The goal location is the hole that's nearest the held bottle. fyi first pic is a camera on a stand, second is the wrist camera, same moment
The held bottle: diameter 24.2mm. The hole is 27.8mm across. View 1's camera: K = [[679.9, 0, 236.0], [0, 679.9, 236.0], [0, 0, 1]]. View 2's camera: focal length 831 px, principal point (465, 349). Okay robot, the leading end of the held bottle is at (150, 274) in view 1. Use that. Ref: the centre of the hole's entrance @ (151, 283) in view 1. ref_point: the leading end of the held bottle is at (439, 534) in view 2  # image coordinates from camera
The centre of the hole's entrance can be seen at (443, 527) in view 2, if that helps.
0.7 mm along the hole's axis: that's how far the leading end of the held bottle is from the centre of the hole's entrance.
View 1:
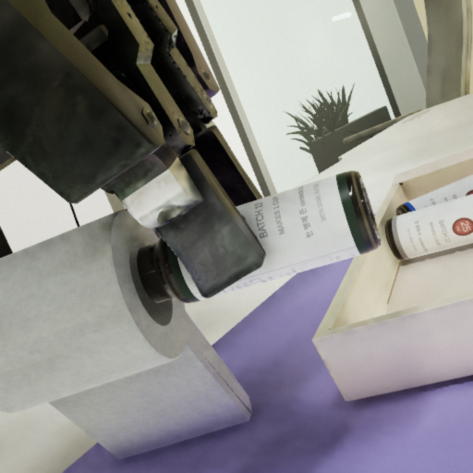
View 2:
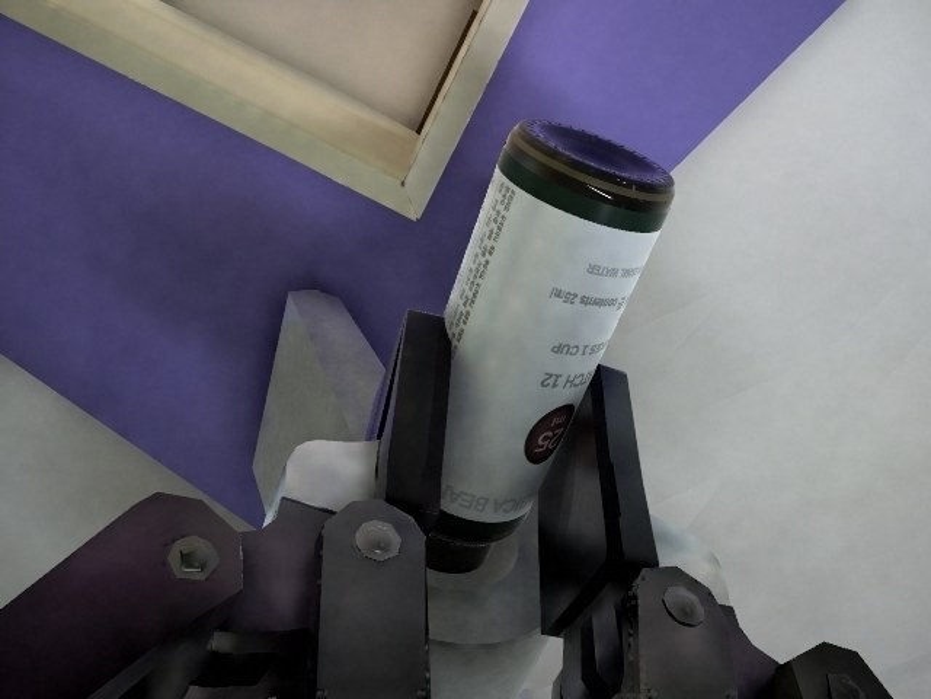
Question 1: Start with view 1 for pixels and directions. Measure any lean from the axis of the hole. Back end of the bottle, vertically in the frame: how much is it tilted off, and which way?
3°, down
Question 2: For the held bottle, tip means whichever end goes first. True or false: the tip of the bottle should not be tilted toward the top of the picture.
True
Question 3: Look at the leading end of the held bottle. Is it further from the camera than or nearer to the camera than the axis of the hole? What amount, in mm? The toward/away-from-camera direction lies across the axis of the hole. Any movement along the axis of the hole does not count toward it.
0.0 mm
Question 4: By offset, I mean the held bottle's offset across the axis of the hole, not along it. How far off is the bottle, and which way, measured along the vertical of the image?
2.7 mm toward the top
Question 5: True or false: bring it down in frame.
True
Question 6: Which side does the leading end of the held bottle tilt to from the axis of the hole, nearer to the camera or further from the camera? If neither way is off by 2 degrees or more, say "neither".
neither
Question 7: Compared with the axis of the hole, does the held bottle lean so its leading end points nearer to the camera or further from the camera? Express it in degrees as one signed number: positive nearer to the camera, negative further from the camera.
-1
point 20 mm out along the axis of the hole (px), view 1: (209, 261)
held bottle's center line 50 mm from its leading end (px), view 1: (303, 228)
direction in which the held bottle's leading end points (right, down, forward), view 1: [-0.93, 0.28, 0.25]
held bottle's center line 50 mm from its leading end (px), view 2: (544, 280)
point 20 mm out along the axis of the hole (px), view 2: (476, 440)
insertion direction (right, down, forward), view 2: [-0.28, 0.82, 0.50]
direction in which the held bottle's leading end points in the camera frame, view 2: [-0.32, 0.84, 0.45]
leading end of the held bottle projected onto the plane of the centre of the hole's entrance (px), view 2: (438, 537)
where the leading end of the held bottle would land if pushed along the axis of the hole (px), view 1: (149, 275)
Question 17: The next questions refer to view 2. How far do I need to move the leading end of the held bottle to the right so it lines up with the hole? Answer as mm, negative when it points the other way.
0.1
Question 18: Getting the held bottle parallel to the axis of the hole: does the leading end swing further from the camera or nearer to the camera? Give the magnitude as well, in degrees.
further, 3 degrees
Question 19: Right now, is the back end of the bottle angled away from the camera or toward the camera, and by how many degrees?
Away from the camera, 3 degrees
